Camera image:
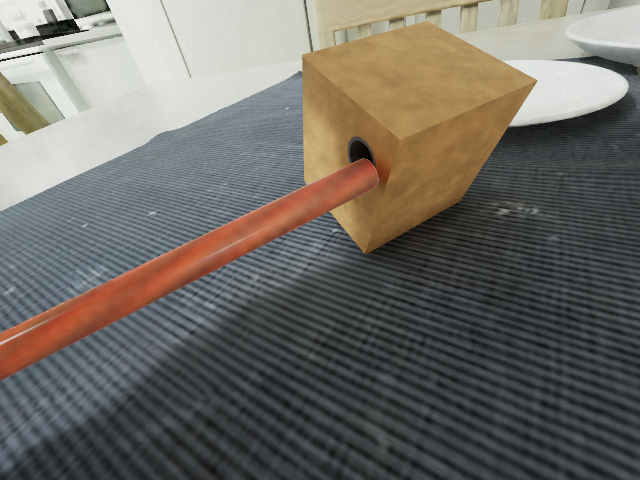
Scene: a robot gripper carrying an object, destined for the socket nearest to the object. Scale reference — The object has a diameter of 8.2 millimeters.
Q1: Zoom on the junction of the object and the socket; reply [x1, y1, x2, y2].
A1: [250, 80, 420, 250]
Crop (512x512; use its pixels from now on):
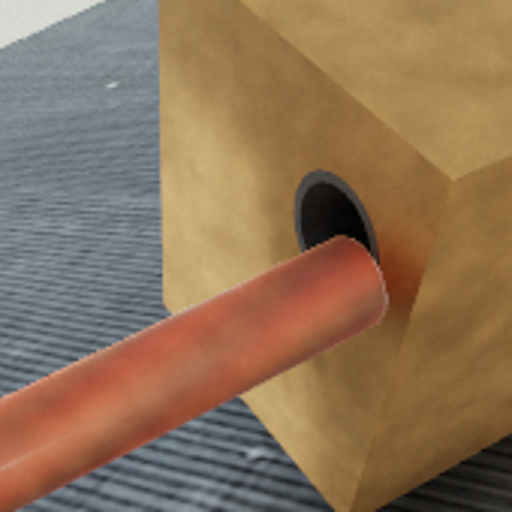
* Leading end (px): [359, 279]
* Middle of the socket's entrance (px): [334, 239]
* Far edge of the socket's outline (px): [307, 253]
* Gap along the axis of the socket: 2.7 mm
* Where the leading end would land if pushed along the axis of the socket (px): [384, 268]
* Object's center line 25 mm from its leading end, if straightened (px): [103, 396]
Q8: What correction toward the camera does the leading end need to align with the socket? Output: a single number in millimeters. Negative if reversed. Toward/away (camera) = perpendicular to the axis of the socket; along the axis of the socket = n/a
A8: -5.6
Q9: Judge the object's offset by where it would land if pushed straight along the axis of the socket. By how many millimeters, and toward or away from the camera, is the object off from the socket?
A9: 5.6 mm toward the camera.
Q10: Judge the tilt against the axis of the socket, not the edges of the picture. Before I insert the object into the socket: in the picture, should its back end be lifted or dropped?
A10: Lifted
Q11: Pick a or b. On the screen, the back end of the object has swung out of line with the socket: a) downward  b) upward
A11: a
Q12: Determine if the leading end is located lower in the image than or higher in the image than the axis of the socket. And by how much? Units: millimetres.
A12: Lower, 4.1 mm
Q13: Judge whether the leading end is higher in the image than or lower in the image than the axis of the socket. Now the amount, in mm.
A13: Lower, 4.1 mm
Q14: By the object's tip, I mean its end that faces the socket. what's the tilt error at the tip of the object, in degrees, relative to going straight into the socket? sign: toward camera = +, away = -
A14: +6°
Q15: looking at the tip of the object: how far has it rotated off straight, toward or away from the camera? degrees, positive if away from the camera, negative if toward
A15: -6°
